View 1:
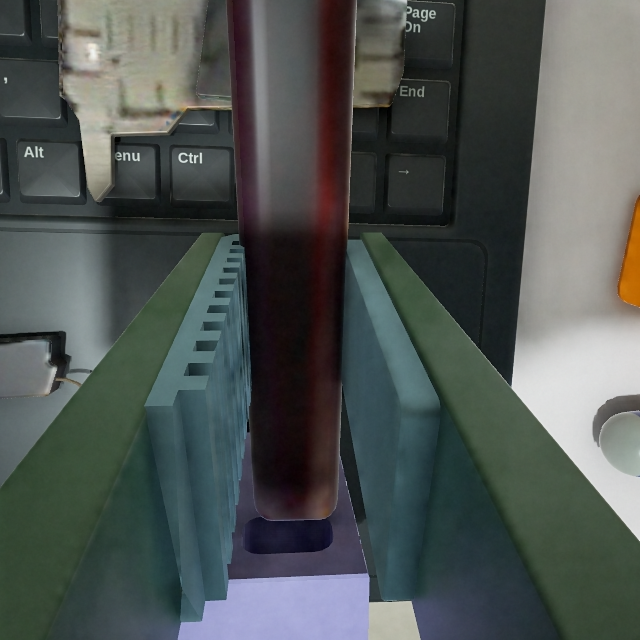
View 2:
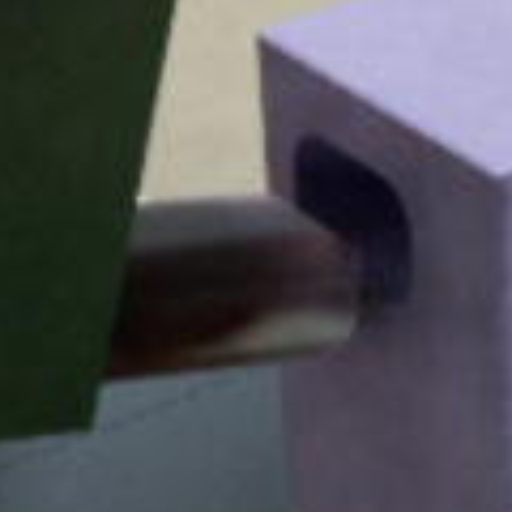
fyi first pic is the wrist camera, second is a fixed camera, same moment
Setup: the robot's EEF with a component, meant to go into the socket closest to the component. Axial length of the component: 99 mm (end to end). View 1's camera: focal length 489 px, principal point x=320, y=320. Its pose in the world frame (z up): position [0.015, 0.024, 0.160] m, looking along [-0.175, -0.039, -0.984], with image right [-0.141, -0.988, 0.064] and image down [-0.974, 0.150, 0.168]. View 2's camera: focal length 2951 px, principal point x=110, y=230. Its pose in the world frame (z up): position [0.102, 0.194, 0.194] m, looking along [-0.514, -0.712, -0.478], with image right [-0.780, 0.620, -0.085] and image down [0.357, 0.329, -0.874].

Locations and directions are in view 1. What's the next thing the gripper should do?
Swing the component's back end 15° further from the camera, pivoting on its leading end. Move the component 1.8 mm to the left and 5.1 mm nearer to the camera. Then push it straight in.
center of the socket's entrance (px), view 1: x=287, y=533
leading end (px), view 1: x=296, y=507
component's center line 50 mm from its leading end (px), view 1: x=294, y=266
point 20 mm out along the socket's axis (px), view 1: x=286, y=432
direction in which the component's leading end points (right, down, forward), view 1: [-0.01, 0.91, 0.41]
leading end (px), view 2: x=322, y=270
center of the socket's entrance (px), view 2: x=352, y=218
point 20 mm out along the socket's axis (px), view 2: x=145, y=294
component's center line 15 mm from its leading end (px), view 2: x=172, y=285
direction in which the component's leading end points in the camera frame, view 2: [0.85, -0.07, 0.52]
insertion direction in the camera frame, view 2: [0.86, -0.31, 0.41]
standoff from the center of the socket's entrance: 2.0 mm
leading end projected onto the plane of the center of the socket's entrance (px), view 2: x=342, y=263
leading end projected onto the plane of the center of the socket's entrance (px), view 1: x=296, y=517

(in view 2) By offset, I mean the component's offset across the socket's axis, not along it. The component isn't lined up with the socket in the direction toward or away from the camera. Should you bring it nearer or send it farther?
Nearer

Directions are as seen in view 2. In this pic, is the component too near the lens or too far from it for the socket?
Too far
